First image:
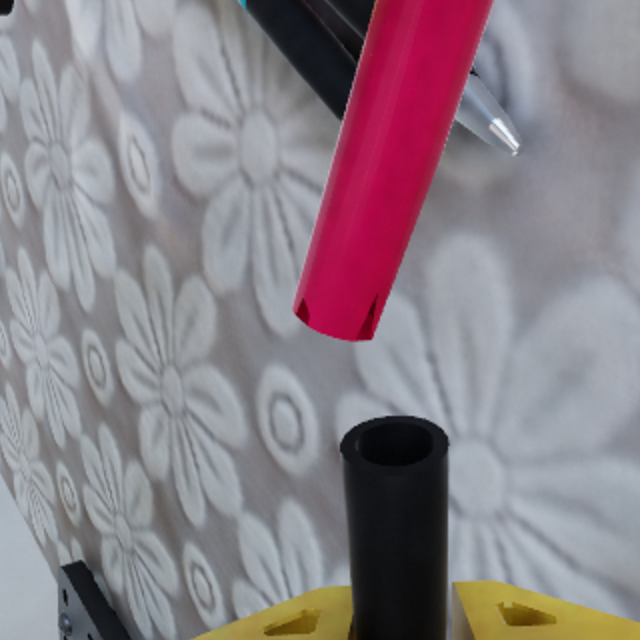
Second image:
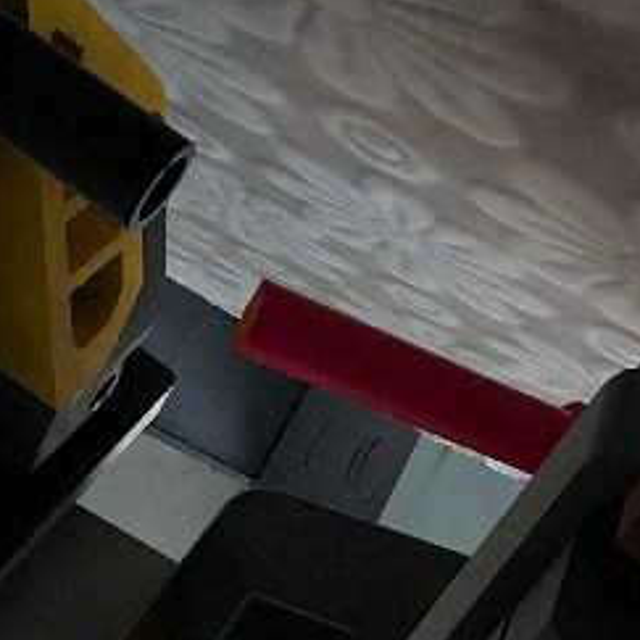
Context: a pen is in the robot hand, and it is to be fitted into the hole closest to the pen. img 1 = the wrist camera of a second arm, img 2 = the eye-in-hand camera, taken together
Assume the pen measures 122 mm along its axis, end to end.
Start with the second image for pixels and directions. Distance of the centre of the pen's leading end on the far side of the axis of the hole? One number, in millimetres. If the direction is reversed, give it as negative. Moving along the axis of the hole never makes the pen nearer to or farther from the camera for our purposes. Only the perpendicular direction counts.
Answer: -1.4

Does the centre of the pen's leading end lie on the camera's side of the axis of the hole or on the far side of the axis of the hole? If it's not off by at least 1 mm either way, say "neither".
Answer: Camera's side

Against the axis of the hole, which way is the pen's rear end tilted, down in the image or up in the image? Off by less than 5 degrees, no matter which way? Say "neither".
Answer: Up

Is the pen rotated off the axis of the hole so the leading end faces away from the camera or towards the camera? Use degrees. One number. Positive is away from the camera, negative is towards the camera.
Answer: -16

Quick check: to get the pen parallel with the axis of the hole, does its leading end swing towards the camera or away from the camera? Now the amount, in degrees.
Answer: 16 degrees away

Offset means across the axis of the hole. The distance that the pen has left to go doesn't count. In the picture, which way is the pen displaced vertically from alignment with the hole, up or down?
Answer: Down

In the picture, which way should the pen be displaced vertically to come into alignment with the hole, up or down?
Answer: Up

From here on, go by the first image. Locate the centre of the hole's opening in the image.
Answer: [396, 443]

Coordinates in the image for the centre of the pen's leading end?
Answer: [337, 318]

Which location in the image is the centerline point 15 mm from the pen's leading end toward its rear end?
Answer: [393, 138]

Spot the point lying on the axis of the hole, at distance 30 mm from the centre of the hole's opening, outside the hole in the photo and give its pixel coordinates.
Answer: [385, 103]

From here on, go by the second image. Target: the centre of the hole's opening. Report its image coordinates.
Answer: [163, 188]

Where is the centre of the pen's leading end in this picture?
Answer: [249, 314]

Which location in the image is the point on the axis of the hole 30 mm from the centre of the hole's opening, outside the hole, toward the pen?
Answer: [417, 368]

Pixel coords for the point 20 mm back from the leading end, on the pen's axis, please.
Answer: [432, 392]

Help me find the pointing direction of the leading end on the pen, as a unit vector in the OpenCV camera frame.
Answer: [-0.86, -0.40, -0.33]

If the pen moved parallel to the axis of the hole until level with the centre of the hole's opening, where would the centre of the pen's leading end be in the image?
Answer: [128, 229]

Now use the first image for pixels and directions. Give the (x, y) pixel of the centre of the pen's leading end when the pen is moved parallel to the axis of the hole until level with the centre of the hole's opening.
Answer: [346, 461]

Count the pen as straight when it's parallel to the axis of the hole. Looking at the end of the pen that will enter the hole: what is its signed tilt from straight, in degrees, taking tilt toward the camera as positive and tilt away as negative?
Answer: -3°

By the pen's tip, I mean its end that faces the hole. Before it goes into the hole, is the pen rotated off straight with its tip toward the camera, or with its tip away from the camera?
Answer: It's rotated with its tip away from the camera.

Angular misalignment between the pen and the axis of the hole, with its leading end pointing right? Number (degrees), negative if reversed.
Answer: -19

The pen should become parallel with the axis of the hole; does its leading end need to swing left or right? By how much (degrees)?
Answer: 19 degrees right
